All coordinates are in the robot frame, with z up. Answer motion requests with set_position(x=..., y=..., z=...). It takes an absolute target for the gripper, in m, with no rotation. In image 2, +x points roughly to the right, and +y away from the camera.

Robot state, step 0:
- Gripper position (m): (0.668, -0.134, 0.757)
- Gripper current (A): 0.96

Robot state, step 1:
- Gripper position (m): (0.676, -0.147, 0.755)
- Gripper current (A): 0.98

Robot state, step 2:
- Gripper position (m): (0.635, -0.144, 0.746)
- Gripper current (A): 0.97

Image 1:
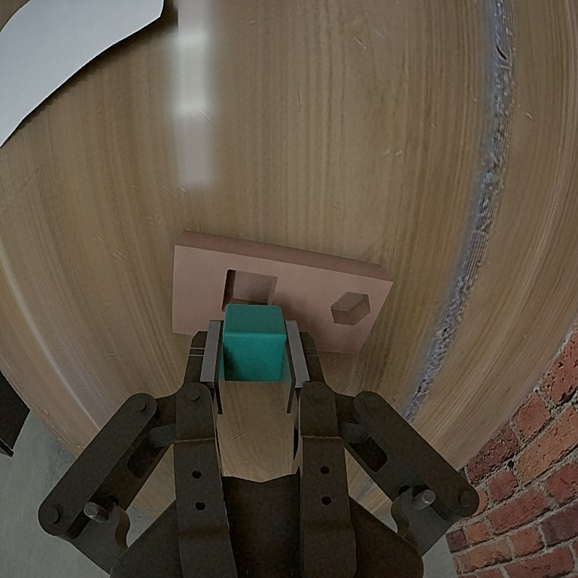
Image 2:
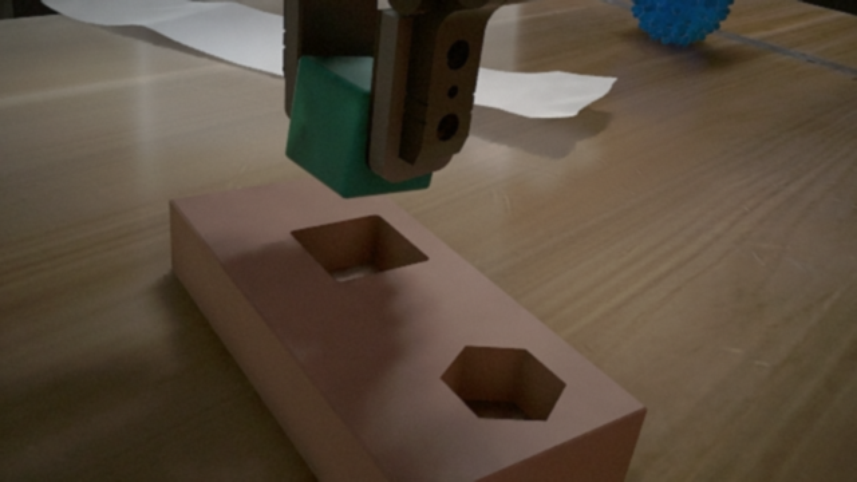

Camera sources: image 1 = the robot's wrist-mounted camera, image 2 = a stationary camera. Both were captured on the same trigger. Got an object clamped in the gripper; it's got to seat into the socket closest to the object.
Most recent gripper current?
0.97 A
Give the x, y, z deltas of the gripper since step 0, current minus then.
(-0.033, -0.010, -0.011)
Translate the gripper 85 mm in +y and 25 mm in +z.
set_position(x=0.635, y=-0.059, z=0.771)
